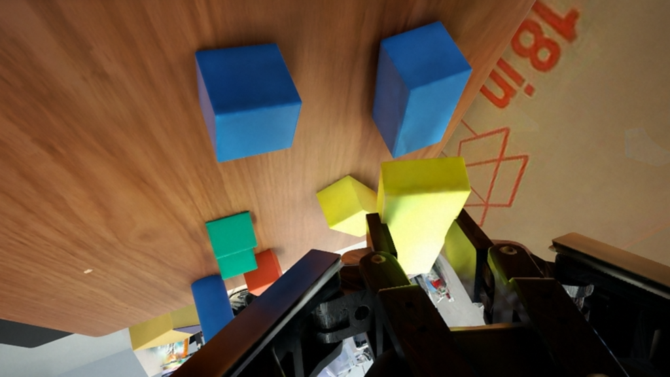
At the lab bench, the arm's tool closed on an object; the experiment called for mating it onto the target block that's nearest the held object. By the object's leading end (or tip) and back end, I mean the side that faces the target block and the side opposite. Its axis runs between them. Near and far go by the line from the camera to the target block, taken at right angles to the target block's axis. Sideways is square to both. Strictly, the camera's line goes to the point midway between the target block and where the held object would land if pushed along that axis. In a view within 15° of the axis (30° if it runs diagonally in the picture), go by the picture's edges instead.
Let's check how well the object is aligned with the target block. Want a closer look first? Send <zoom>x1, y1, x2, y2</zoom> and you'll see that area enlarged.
<zoom>270, 20, 560, 310</zoom>
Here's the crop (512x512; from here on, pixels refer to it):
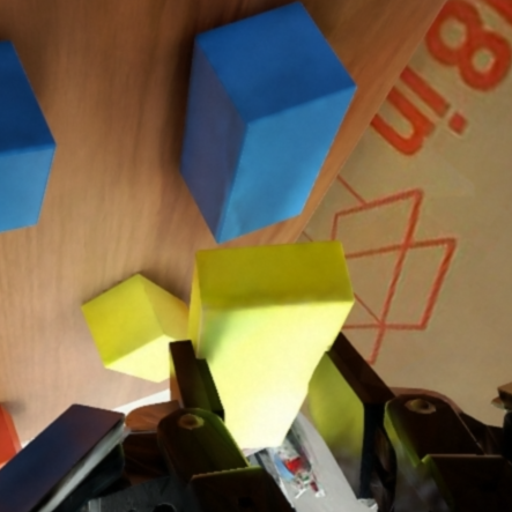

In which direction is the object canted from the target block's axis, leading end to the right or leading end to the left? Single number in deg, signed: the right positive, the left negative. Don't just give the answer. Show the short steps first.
Leading end at [242, 340]
10 mm back along its center line: [248, 377]
If it were straight, that would be at [260, 375]
The difference has a component of 10.1 px to the left
At about 4.03 px/mm, that's 10.1 / 4.03 = 2.5 mm
Its back end leans asin(2.5 / 10) = 14° that way, so its leading end points to the right
=> +14

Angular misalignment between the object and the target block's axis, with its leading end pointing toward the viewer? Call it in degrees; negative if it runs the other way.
-13

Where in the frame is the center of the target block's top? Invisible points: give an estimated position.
[278, 177]

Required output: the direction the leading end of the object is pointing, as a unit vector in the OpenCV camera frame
[-0.06, -0.87, 0.49]

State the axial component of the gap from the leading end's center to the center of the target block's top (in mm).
35.6

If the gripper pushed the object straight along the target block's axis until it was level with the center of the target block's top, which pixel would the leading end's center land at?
[186, 226]
